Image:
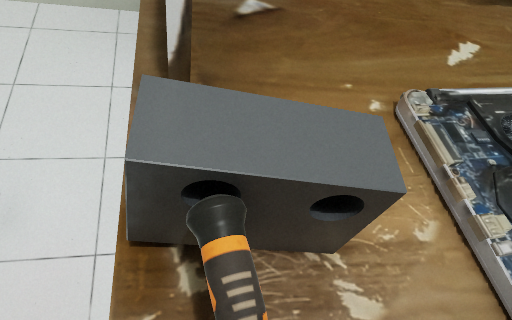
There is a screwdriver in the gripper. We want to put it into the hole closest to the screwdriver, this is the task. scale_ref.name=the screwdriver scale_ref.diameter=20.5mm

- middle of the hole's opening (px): (211, 196)
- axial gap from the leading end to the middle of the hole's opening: 4 mm
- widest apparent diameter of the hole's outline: 61 px
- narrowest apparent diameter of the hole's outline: 30 px
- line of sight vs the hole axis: 60.3°
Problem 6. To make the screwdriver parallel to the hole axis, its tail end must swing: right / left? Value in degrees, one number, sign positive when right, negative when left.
-14.3
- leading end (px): (212, 199)
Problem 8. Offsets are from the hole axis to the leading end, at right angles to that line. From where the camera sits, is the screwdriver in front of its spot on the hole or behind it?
in front
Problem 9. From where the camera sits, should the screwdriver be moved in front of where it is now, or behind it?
behind
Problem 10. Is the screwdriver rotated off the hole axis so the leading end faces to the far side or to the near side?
near side
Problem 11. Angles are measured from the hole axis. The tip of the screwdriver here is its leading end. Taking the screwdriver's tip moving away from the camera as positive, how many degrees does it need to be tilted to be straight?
5.0°
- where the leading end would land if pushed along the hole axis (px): (213, 188)
